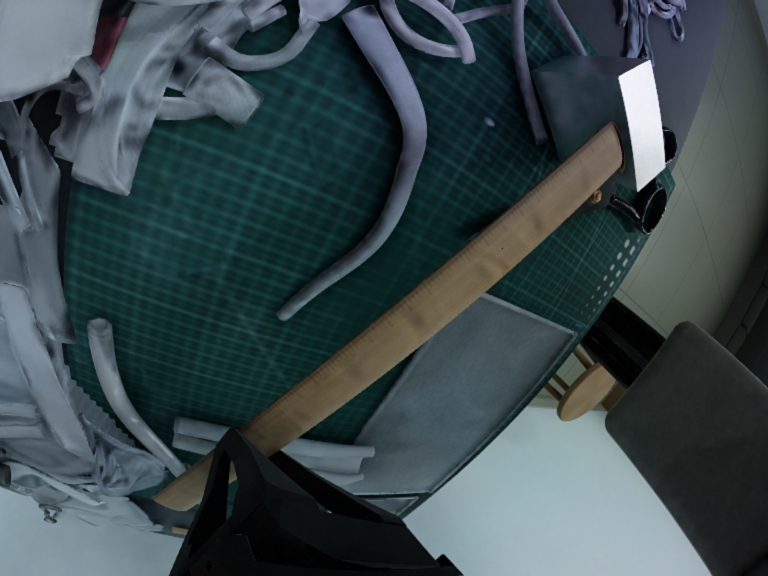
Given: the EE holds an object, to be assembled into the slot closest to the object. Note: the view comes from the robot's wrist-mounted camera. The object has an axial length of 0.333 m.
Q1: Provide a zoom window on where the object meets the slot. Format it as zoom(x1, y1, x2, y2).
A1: zoom(470, 40, 670, 240)
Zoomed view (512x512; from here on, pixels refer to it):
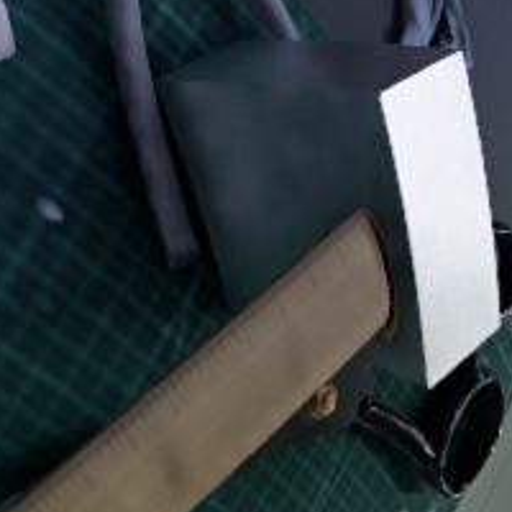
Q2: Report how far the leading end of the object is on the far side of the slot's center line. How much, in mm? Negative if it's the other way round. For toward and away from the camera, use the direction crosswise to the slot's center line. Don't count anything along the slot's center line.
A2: -11.1
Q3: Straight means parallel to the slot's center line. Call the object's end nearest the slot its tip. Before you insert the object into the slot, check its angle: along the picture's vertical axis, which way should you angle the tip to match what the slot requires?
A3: Down
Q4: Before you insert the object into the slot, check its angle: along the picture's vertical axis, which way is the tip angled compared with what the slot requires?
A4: Up
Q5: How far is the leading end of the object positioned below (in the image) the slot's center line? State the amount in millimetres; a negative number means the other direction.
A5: -2.5
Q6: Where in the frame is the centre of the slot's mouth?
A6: [384, 277]
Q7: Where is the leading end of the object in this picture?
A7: [378, 266]
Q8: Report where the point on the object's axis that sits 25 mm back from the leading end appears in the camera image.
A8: [310, 331]
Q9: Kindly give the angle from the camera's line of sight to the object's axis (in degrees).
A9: 48°
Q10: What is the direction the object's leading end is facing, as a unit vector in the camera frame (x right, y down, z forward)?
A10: [0.77, -0.64, -0.08]
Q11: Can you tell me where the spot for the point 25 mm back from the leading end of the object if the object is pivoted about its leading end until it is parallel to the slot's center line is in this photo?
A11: [303, 321]
